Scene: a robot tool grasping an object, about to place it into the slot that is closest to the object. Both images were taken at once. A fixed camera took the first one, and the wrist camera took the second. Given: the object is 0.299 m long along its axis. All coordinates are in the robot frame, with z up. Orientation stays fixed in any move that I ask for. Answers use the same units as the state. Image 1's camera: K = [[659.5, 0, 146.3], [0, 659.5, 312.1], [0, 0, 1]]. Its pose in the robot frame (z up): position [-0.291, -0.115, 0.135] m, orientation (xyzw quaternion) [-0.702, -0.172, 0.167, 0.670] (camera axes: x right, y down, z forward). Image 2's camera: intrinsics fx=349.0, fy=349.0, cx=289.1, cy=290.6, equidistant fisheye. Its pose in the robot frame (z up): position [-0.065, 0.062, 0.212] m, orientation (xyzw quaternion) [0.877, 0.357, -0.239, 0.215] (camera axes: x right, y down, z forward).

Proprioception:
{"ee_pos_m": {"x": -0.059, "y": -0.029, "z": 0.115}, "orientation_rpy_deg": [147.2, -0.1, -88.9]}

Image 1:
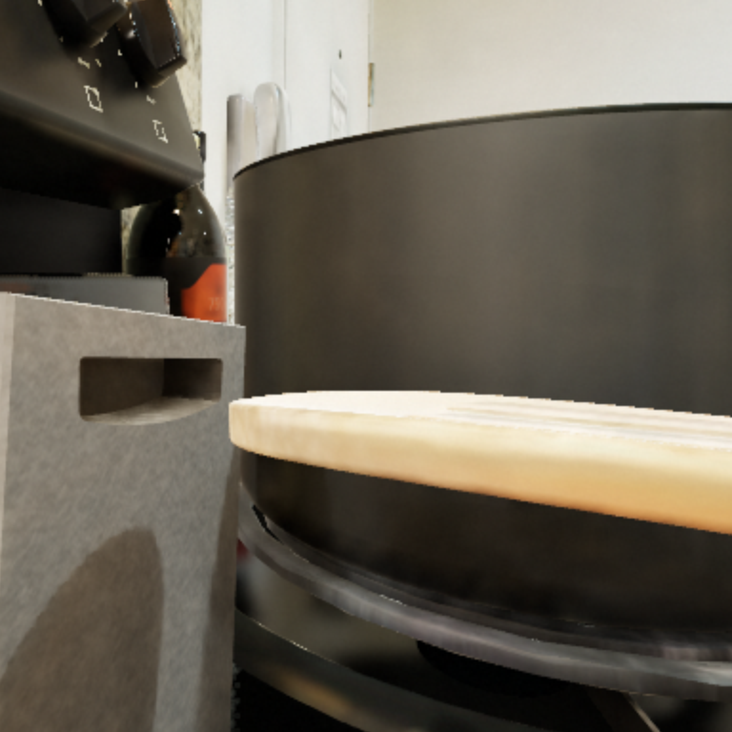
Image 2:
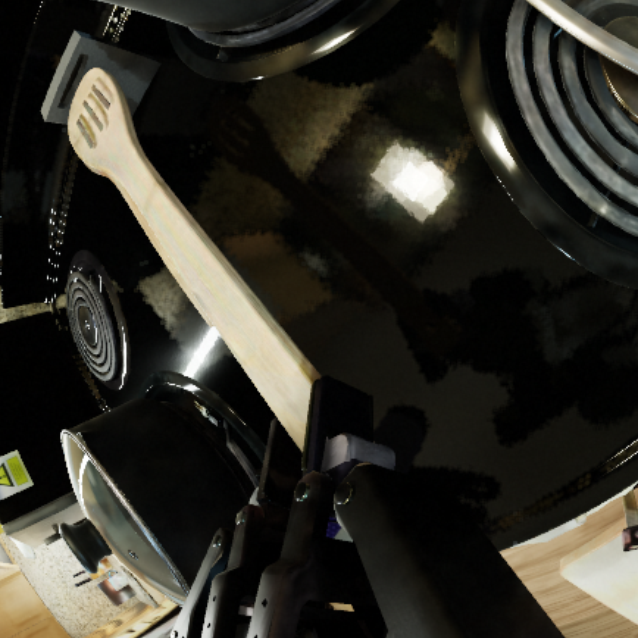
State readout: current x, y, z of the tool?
{"x": -0.059, "y": -0.029, "z": 0.115}
